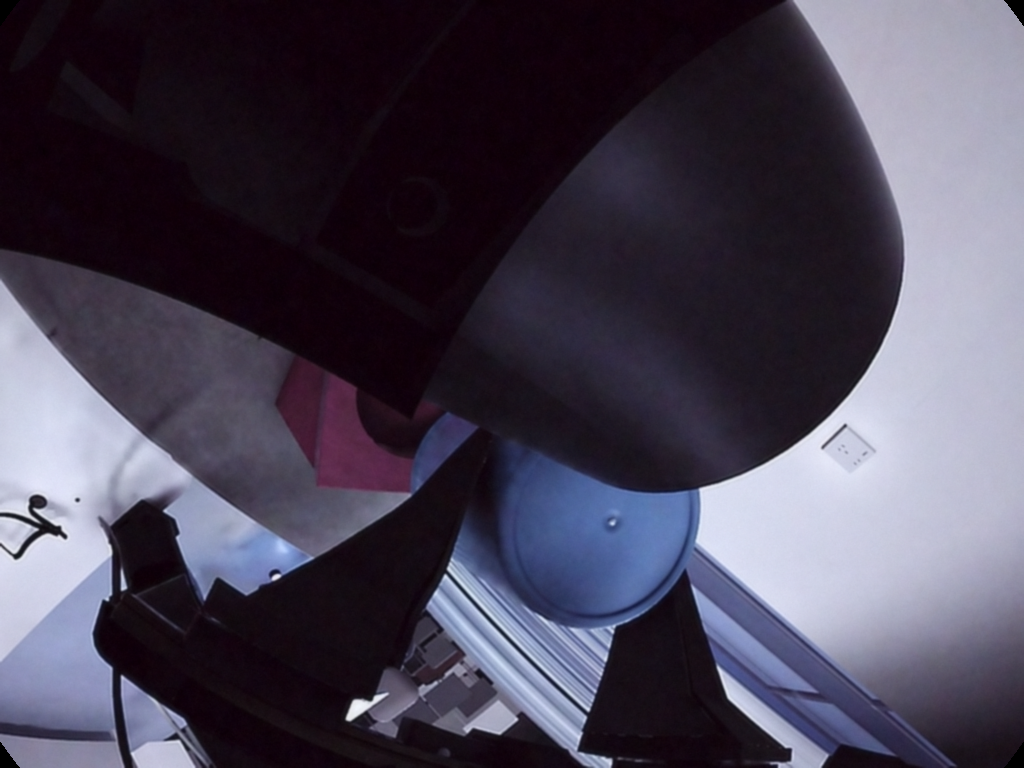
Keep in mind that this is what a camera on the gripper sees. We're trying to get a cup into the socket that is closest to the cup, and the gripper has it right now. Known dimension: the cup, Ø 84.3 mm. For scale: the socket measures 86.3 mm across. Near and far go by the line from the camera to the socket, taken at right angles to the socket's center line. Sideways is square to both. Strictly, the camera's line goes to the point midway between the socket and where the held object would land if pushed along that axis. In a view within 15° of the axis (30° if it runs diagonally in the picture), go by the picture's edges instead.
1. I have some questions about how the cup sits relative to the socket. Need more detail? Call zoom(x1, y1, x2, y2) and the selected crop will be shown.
zoom(230, 180, 780, 730)
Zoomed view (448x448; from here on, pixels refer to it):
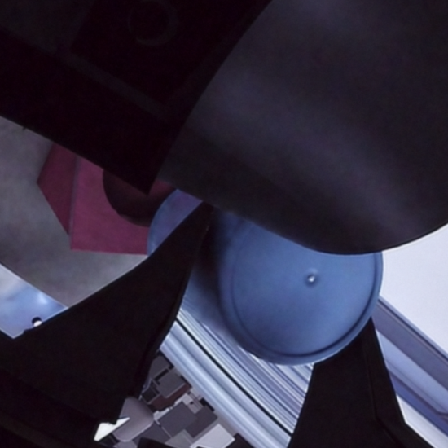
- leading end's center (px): (220, 247)
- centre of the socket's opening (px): (153, 176)
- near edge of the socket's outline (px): (108, 152)
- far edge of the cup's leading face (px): (280, 272)
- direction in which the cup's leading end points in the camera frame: [-0.27, 0.14, 0.95]
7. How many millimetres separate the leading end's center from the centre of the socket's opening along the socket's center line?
Can't tell exactly at this size: about 90 to 121 mm. A closer look would settle it.
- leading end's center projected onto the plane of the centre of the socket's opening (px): (163, 213)
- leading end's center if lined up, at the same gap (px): (207, 195)
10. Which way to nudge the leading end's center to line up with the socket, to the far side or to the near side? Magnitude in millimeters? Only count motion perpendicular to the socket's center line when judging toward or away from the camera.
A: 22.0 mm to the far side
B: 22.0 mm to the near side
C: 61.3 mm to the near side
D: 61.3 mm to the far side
B
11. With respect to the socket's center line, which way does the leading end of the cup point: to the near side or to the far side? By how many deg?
far side, 16 degrees
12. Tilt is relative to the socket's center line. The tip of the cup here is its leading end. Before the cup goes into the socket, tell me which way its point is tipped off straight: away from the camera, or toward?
Away
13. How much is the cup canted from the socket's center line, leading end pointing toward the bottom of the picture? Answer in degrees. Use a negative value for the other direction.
5
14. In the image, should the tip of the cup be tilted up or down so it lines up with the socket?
up
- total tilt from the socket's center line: 17 degrees
